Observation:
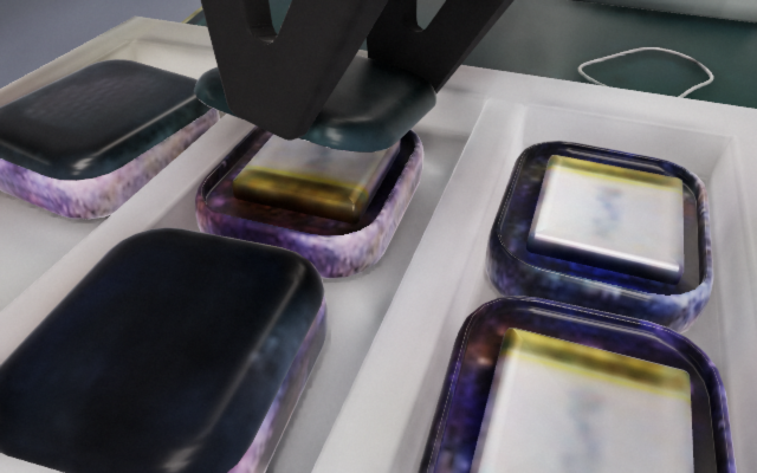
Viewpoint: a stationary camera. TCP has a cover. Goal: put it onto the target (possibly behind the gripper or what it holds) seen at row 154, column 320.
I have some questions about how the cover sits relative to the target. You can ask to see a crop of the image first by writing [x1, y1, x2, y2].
[110, 0, 510, 400]
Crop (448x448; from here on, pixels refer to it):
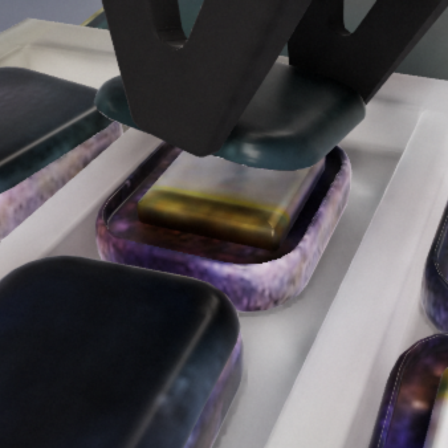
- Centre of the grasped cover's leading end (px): (241, 106)
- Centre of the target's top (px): (235, 173)
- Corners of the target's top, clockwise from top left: (201, 125), (327, 148), (277, 231), (132, 201)
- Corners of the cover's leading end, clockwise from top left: (67, 106), (202, 52), (377, 106), (296, 184)
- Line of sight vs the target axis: 58°
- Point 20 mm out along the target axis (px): (231, 70)
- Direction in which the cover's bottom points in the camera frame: [-0.20, 0.84, 0.50]
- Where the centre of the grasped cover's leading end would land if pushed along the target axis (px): (243, 168)
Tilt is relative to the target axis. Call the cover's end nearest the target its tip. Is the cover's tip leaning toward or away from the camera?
It's leaning toward the camera.
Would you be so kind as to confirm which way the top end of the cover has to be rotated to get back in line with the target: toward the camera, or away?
Toward
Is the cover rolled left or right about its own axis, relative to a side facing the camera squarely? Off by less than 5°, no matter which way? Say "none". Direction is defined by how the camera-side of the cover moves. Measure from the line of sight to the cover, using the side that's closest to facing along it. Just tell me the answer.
Left
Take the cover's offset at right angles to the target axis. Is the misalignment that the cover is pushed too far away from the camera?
Yes
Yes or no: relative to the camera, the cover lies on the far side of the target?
Yes
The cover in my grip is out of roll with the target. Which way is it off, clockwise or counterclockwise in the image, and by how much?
Clockwise, by 3°.
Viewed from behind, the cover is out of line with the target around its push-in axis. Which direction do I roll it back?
Counterclockwise
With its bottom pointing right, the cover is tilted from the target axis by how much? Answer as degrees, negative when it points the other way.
-11
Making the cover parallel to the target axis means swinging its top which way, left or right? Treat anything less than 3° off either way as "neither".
Left
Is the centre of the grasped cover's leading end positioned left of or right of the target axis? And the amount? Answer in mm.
1.4 mm right
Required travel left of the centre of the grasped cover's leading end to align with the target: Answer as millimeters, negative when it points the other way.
1.4
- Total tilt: 13°
